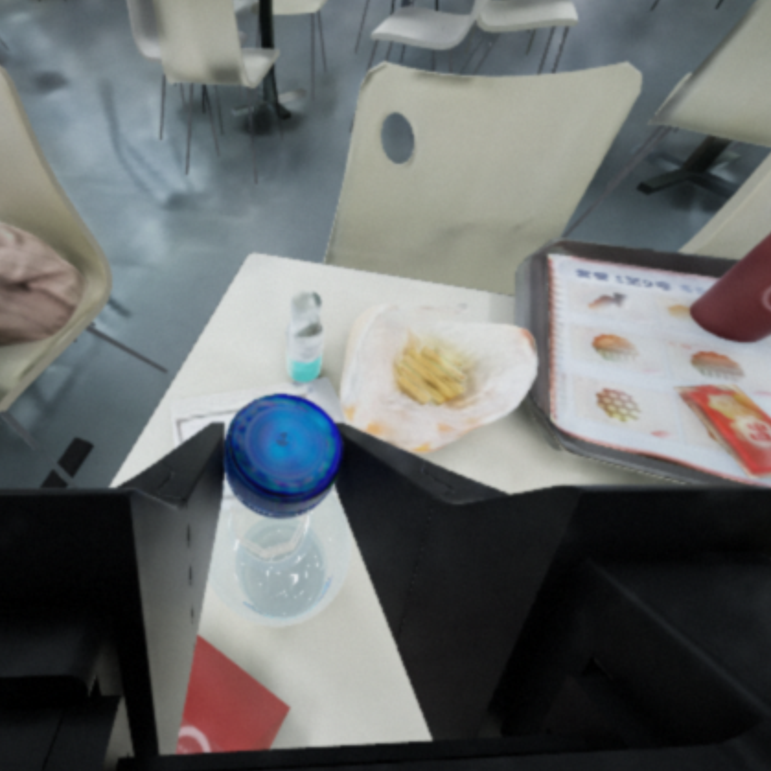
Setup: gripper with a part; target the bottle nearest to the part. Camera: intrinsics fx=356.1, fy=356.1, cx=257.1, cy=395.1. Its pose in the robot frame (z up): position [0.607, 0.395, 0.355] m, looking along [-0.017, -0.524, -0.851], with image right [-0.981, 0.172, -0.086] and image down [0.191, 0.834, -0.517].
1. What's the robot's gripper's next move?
Tilt the part's top 9° left, pivoting on its bottom. Move the part 6 mm left and 7 mm towards the camera. Then push it straight on.
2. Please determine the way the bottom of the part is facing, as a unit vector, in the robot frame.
[0.16, 0.01, -0.99]
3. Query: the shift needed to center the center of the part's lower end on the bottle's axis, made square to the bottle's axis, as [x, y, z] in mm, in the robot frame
[6.0, 6.7, 0.0]
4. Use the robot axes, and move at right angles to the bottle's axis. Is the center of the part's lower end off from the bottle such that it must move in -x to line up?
no
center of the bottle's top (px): (268, 511)
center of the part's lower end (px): (278, 464)
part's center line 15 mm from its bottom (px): (285, 441)
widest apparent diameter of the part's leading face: 109 px
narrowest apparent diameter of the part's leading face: 100 px
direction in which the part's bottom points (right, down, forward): [-0.07, 0.55, 0.83]
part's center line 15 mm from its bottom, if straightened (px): (276, 444)
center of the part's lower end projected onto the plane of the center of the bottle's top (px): (281, 489)
